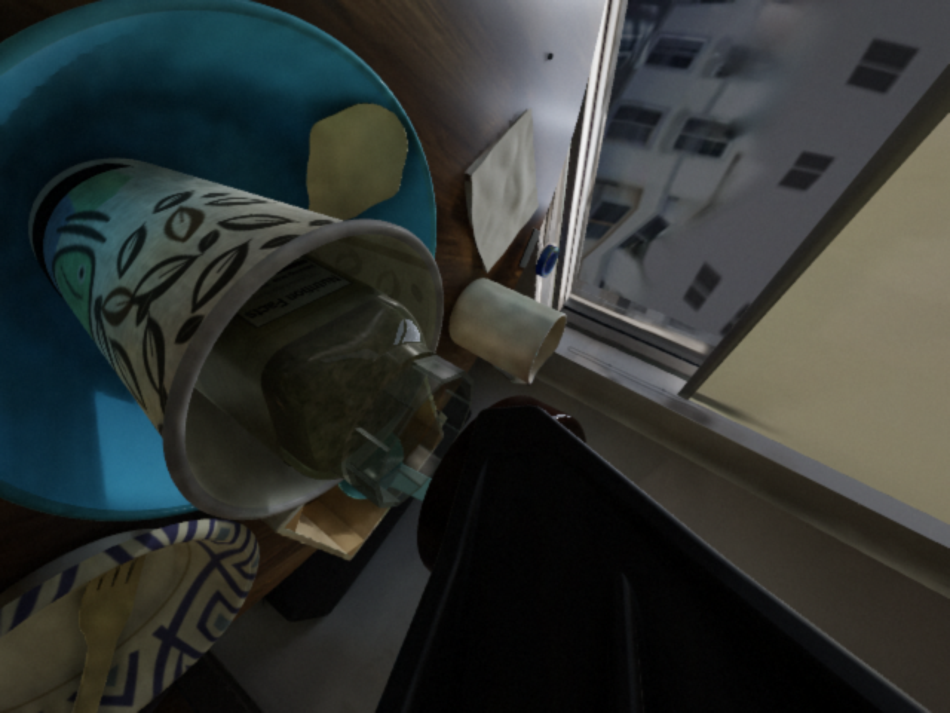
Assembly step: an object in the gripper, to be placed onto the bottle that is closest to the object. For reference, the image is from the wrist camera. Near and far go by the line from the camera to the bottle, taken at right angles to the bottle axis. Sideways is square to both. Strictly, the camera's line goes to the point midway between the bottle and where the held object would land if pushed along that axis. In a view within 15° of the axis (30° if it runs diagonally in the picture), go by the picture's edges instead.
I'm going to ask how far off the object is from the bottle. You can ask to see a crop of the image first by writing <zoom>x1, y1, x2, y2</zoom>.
<zoom>270, 260, 600, 590</zoom>
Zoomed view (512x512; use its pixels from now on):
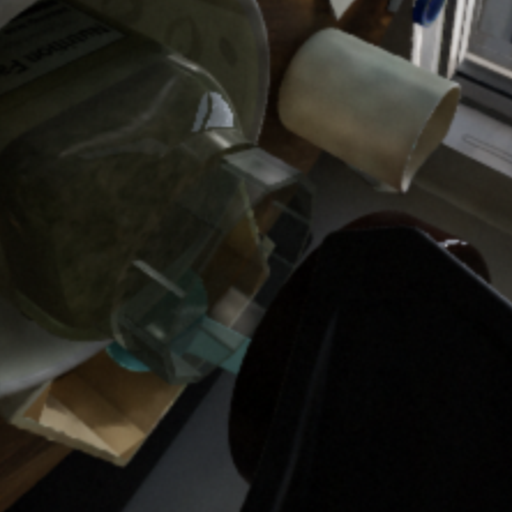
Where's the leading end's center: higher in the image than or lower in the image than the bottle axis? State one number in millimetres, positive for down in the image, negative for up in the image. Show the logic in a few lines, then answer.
Leading end at (345, 349), bottle at (249, 279)
Gap along the axis ≈ 19.1 mm
Pushed straight on, it lands at (247, 282)
Its miss has a component of 3.7 px down in the image
Scale that way ≈ 6.35 px/mm
Offset = 3.7 / 6.35 = 0.6 mm
So: 0.6
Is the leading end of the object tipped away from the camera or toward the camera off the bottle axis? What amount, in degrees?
Away, 20°
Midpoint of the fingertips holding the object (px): (415, 317)
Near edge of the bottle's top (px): (209, 251)
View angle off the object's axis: 61°
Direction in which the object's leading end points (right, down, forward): [-0.71, -0.29, 0.64]
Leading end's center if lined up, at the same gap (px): (348, 345)
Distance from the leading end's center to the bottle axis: 0.7 mm
